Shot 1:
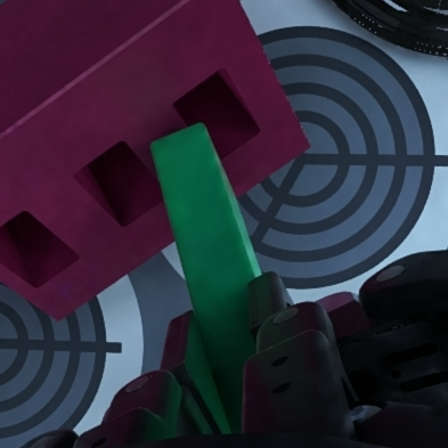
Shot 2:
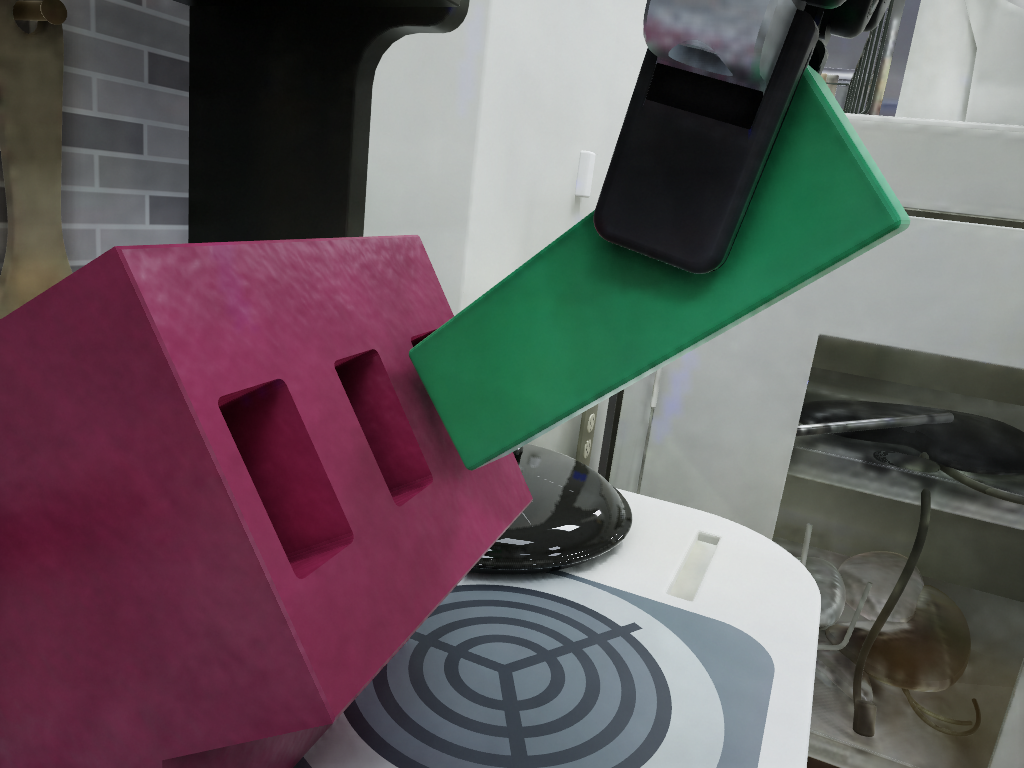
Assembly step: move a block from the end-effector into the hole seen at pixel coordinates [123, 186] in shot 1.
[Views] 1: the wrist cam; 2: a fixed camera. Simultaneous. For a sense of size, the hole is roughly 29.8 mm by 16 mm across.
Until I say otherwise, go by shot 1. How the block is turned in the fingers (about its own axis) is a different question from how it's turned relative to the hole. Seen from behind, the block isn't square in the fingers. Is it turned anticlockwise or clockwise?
clockwise

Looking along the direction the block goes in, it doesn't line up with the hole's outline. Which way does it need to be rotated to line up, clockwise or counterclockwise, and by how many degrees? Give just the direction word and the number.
counterclockwise 7

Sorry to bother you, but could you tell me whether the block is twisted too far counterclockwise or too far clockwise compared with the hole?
Clockwise

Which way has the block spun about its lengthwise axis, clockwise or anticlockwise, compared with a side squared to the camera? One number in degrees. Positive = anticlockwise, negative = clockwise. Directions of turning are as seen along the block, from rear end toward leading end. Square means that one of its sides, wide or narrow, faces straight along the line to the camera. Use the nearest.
6

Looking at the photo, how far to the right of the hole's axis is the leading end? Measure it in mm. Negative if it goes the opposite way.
18.1

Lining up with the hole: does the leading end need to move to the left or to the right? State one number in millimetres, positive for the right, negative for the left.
-18.1

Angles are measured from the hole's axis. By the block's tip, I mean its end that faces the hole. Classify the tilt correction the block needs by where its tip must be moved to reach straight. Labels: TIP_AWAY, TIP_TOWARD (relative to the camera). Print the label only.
TIP_TOWARD

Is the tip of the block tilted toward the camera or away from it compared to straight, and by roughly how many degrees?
Away from the camera, 9°

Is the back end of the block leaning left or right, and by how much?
Left, 11°

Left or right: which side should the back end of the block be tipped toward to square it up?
Right
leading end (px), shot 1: (192, 168)
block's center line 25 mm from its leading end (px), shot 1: (213, 236)
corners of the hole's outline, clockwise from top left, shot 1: (70, 176), (122, 138), (170, 195), (123, 228)
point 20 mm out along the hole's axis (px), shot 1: (153, 239)
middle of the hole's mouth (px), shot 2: (386, 424)
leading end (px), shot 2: (455, 405)
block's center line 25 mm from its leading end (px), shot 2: (540, 350)
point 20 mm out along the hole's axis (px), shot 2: (471, 389)
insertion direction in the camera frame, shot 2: [-0.86, 0.34, 0.39]
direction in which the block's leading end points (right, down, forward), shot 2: [-0.70, 0.45, 0.56]
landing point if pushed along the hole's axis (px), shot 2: (432, 415)
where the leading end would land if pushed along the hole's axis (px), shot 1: (182, 152)

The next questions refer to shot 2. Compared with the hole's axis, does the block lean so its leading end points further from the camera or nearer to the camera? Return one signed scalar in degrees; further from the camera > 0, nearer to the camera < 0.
11

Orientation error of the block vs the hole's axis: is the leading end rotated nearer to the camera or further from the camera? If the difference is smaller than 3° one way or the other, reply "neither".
further

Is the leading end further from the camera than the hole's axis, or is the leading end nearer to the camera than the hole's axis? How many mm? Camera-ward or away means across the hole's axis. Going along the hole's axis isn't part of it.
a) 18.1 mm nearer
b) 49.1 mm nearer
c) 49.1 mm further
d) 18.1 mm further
d

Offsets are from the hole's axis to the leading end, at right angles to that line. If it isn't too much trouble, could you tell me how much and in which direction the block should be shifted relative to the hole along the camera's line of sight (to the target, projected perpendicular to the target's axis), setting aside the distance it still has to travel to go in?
18.1 mm toward the camera

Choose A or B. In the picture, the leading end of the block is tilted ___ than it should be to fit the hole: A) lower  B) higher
A

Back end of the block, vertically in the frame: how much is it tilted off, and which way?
9°, up
